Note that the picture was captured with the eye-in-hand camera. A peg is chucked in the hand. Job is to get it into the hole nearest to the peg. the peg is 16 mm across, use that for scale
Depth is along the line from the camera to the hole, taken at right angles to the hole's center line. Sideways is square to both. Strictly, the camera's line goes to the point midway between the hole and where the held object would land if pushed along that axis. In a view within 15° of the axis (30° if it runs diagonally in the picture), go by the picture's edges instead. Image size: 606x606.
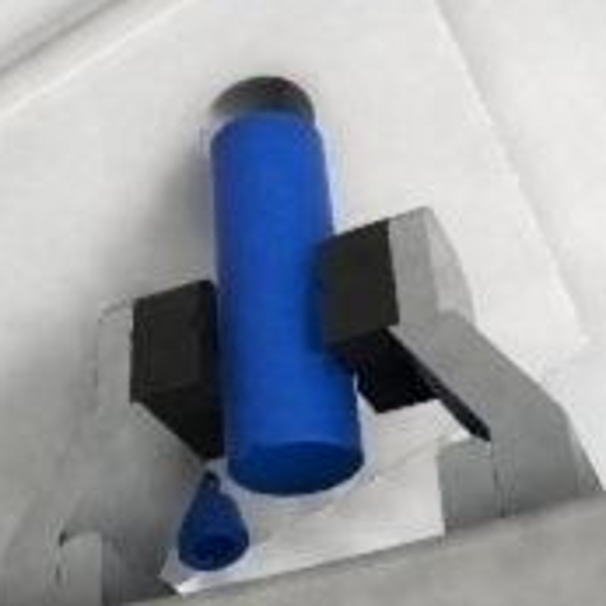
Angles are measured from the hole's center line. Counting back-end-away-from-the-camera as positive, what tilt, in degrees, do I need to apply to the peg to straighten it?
-12.7 degrees

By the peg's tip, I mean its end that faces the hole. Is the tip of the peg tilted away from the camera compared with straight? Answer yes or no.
no

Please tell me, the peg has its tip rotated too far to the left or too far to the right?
Too far to the right.

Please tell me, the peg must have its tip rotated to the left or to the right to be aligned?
To the left.
